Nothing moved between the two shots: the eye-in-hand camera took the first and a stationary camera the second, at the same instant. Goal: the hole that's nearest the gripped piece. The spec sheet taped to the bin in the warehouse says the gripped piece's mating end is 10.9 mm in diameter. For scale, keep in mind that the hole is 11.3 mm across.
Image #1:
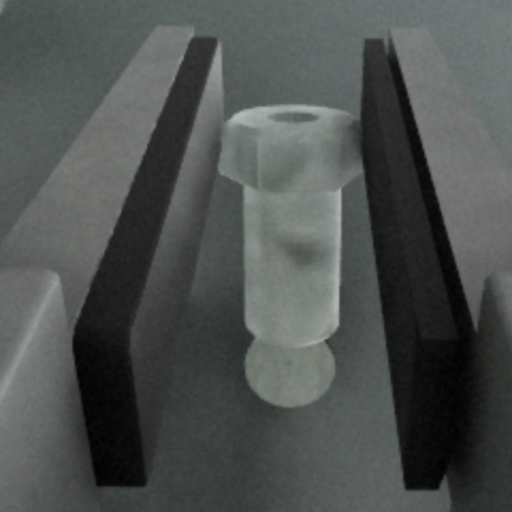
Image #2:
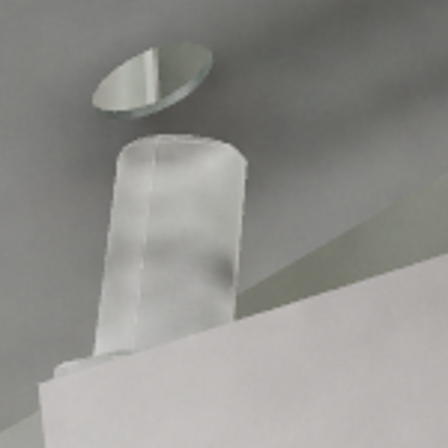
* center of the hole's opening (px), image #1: x=290, y=363
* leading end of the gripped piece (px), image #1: x=291, y=325
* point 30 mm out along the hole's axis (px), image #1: x=286, y=201
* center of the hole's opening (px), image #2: x=153, y=81
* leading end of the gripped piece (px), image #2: x=184, y=153
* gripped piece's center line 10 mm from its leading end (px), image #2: x=172, y=265
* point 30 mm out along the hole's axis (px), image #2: x=294, y=371
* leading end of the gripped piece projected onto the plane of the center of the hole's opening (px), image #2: x=149, y=81
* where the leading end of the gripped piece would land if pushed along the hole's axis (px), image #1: x=292, y=361
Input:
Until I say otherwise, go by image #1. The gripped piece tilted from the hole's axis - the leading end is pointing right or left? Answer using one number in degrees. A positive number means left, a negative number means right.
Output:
2
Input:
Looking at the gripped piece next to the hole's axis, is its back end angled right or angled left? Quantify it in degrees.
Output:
2° right
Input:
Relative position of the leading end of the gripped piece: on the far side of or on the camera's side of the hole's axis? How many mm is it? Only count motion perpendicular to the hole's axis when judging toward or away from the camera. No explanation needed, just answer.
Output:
0.3 mm to the far side
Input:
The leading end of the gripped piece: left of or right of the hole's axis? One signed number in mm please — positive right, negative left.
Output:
0.3
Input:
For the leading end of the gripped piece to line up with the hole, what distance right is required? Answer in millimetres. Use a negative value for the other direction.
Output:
-0.3
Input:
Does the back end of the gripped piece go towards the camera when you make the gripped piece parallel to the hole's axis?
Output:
yes
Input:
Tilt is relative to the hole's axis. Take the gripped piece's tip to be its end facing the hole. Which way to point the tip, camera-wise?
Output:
Away from the camera.
